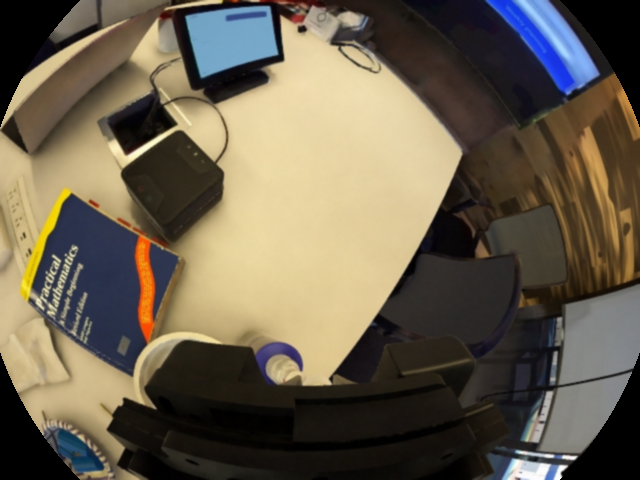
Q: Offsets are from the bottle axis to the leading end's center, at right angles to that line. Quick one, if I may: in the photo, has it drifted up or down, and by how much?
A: Down, 2.7 mm

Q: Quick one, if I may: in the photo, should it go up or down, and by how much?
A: Up, 2.7 mm

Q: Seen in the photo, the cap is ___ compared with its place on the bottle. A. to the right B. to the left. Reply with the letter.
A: A

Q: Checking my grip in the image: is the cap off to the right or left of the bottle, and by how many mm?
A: Right, 9.9 mm

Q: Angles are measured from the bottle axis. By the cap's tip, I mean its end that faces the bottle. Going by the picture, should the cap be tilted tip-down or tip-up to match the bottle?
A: tip-up

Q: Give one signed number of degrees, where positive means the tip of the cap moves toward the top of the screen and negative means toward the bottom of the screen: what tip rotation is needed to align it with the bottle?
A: 8

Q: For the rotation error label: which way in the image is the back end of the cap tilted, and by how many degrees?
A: Left, 25°

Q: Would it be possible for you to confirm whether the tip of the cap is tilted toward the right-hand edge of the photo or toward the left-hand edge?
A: It is tilted toward the right-hand edge.

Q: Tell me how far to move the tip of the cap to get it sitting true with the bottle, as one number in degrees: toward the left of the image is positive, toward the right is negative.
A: 25°
